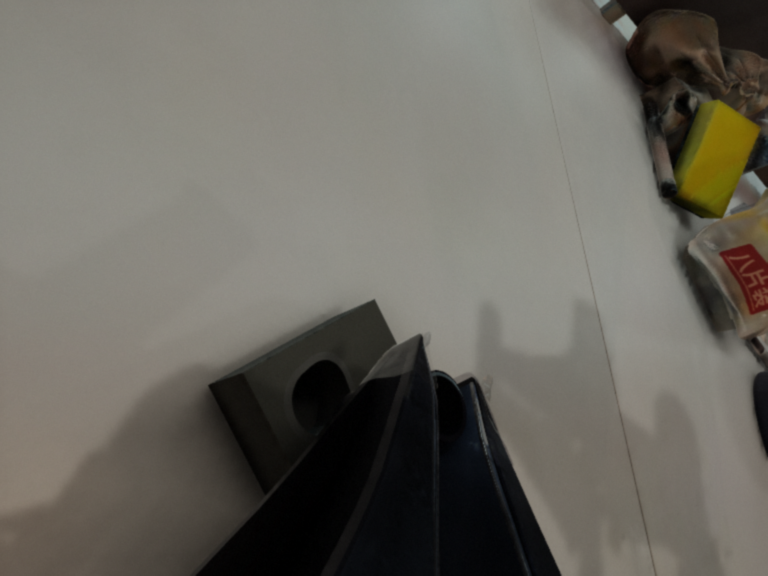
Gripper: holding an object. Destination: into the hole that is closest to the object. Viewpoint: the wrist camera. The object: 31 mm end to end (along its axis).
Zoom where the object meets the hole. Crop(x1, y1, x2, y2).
crop(230, 310, 460, 540)
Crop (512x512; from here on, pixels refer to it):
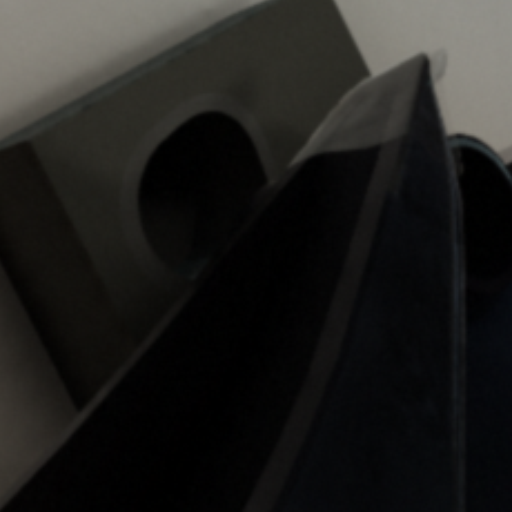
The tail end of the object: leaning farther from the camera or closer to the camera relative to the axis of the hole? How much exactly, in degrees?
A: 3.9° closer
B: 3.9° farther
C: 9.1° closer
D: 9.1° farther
B
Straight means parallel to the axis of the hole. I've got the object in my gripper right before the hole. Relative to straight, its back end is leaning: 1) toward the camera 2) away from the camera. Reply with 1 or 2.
2
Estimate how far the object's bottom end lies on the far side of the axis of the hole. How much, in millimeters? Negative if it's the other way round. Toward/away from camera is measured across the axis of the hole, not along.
3.8
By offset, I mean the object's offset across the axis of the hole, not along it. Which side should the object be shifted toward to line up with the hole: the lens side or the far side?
the lens side
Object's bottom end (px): (277, 255)
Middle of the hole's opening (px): (210, 193)
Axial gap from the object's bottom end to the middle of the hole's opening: 7.1 mm
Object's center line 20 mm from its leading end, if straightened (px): (391, 246)
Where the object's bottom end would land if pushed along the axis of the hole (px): (243, 258)
